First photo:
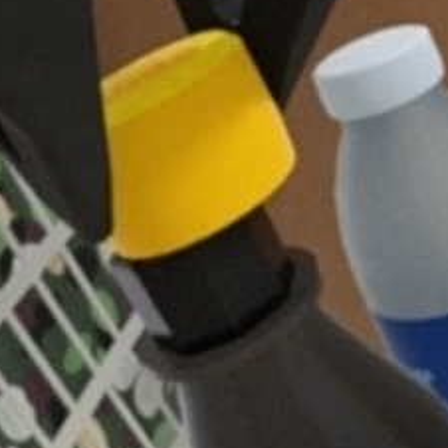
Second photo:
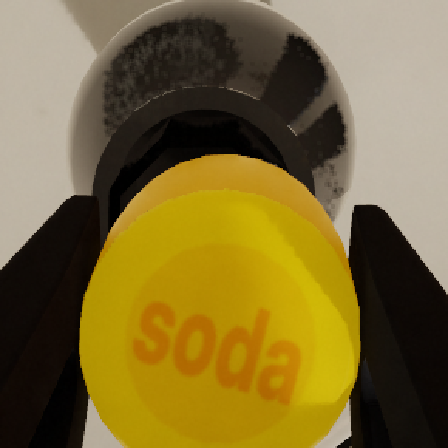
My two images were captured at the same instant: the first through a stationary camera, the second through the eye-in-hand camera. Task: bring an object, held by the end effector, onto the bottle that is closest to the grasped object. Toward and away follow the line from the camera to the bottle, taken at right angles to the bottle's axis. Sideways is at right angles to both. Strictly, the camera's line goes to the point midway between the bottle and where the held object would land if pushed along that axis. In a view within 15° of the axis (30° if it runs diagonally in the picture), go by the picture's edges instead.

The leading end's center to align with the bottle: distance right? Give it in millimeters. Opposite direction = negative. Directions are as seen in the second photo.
-3.0

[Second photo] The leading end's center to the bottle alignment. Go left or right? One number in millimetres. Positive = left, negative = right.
3.0

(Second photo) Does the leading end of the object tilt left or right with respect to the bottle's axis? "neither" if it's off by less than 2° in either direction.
neither

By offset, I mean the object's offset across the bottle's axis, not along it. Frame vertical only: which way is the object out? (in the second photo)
Toward the bottom

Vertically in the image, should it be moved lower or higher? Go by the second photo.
Higher

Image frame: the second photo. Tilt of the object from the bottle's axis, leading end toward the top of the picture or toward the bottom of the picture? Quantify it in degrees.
Up, 1°
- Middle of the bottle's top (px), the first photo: [178, 222]
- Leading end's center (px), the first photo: [202, 197]
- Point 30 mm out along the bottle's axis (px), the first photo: [78, 34]
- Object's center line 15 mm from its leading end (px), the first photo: [152, 103]
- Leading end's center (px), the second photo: [224, 277]
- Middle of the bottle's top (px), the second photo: [199, 229]
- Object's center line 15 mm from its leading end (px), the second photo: [221, 325]
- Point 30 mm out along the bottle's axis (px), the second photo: [187, 317]
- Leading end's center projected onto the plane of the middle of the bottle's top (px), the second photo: [224, 270]
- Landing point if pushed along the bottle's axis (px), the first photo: [210, 212]

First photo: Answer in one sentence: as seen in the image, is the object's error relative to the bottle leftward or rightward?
Its error is rightward.

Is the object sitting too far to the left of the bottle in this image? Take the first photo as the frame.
No
